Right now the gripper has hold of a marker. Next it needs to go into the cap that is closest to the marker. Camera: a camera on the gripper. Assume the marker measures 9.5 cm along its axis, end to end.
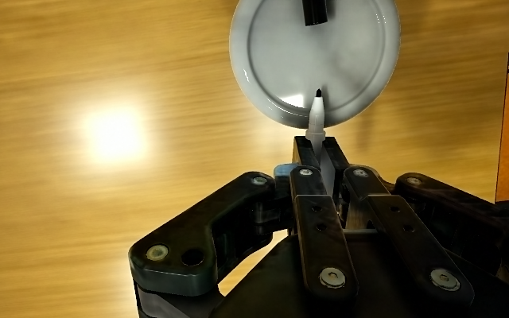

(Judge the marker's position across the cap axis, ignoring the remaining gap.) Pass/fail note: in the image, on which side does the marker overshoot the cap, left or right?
Left
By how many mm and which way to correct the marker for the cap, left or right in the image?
2 mm right
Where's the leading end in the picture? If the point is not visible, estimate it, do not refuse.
[319, 88]
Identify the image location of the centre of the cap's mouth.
[316, 24]
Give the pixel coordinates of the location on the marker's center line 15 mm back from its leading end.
[316, 119]
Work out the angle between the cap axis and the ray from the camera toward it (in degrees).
88.1
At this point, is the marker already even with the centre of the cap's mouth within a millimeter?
no
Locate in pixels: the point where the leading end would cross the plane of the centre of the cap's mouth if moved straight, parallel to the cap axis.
[311, 25]
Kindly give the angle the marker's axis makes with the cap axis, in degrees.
11.7
